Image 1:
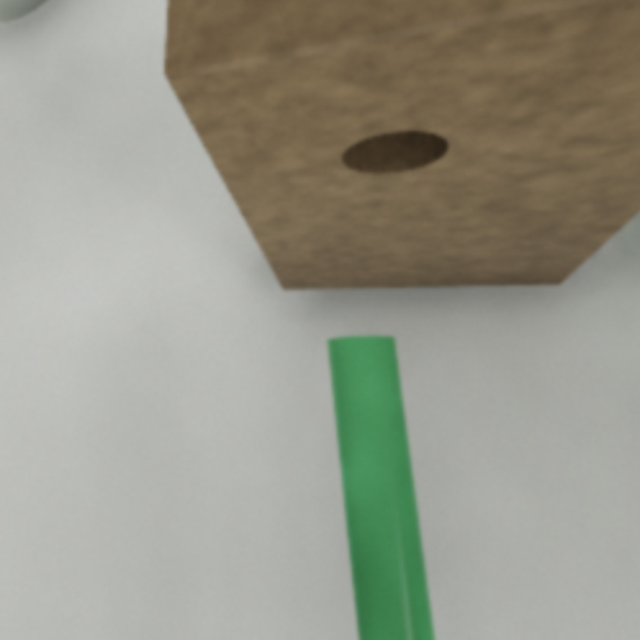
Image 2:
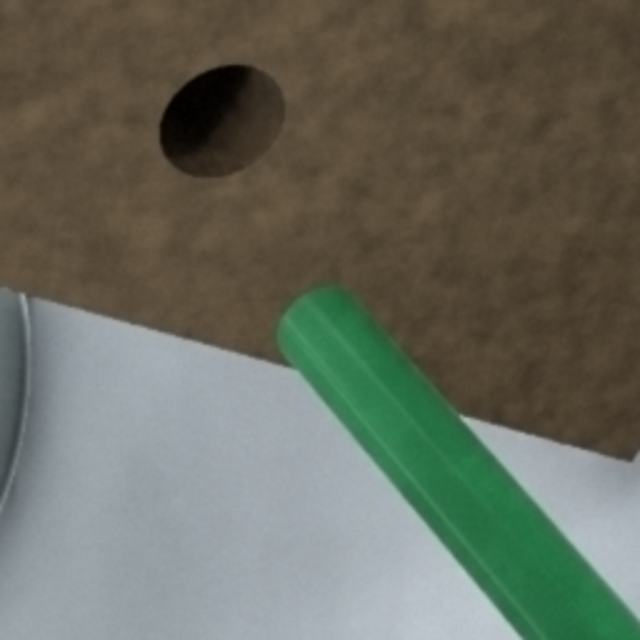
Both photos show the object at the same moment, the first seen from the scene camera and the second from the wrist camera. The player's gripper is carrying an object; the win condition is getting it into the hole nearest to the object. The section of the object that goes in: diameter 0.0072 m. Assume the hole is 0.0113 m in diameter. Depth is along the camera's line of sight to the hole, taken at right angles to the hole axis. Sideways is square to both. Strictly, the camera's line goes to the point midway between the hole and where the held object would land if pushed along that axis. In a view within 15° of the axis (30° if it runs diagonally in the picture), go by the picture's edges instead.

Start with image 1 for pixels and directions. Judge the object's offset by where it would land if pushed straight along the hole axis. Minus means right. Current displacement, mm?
5 mm

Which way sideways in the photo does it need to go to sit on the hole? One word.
right

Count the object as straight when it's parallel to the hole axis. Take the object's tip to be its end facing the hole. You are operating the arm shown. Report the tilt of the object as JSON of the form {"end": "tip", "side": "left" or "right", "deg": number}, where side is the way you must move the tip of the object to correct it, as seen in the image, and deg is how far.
{"end": "tip", "side": "right", "deg": 4}

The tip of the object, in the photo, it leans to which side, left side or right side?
left

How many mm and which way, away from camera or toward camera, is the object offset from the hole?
2 mm away from the camera.

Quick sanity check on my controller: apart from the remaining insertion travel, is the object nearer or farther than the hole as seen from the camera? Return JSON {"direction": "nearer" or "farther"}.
{"direction": "farther"}

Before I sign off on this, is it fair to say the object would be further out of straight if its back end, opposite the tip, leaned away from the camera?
Yes
